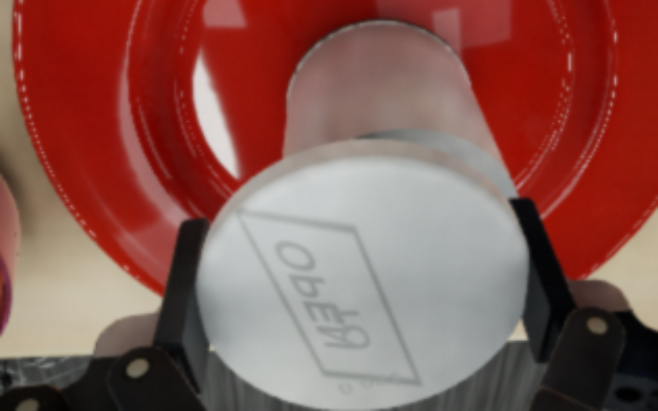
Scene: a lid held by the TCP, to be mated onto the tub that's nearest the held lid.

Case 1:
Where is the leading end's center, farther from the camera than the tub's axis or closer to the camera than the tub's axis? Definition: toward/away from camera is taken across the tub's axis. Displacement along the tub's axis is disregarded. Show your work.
Leading end at (366, 278), tub at (400, 236)
Gap along the axis ≈ 29.1 mm
Pushed straight on, it lands at (360, 208)
Its miss has a component of 32.5 px closer to the camera
Scale that way ≈ 2.71 px/mm
Offset = 32.5 / 2.71 = 12.0 mm
Final answer: closer
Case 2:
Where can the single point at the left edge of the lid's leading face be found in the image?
(205, 302)
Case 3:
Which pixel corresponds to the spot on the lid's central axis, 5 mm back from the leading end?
(368, 292)
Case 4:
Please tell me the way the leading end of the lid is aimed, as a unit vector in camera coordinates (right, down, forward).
[-0.12, -0.52, 0.85]
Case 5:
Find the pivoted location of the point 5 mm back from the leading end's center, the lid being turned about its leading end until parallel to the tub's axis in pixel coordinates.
(368, 293)
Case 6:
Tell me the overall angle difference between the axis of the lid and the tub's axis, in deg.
2
